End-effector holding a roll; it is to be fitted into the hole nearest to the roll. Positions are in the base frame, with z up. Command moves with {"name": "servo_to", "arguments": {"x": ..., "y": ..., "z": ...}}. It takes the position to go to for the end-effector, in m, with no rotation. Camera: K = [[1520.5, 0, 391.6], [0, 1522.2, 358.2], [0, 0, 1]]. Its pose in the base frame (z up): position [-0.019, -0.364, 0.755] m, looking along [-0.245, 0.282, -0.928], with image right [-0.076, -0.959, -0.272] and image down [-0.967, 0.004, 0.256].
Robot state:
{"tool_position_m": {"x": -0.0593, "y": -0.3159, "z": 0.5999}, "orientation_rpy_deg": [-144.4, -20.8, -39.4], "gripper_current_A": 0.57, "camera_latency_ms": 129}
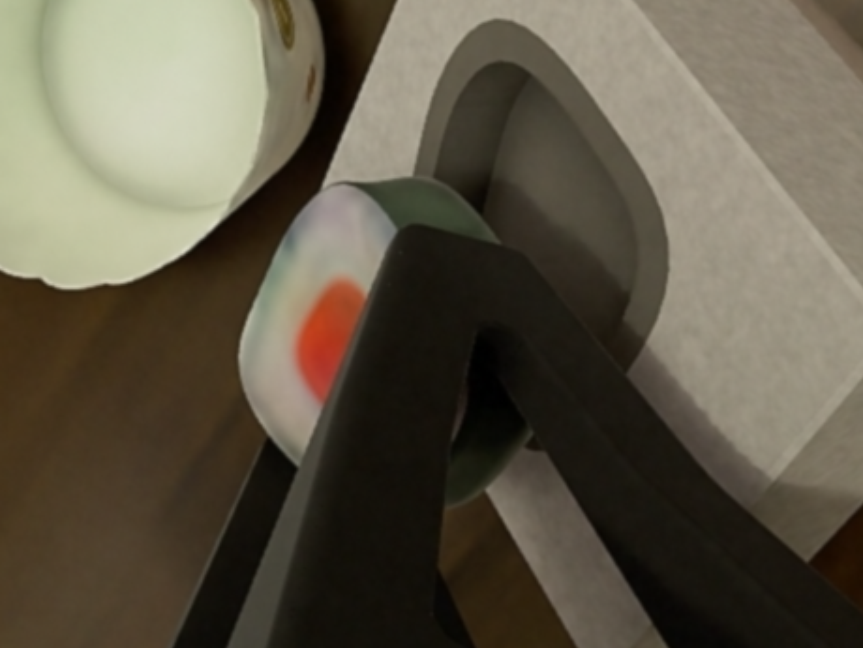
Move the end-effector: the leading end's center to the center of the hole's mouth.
{"name": "servo_to", "arguments": {"x": -0.0502, "y": -0.3228, "z": 0.5869}}
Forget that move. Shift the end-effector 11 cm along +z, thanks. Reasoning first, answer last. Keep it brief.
Now at {"x": -0.0593, "y": -0.3159, "z": 0.5999}
Move by {"x": 0.0000, "y": 0.0000, "z": 0.1100}
x: -0.0593 + 0.0000 = -0.0593
y: -0.3159 + 0.0000 = -0.3159
z: 0.5999 + 0.1100 = 0.7099
So: {"name": "servo_to", "arguments": {"x": -0.0593, "y": -0.3159, "z": 0.7099}}
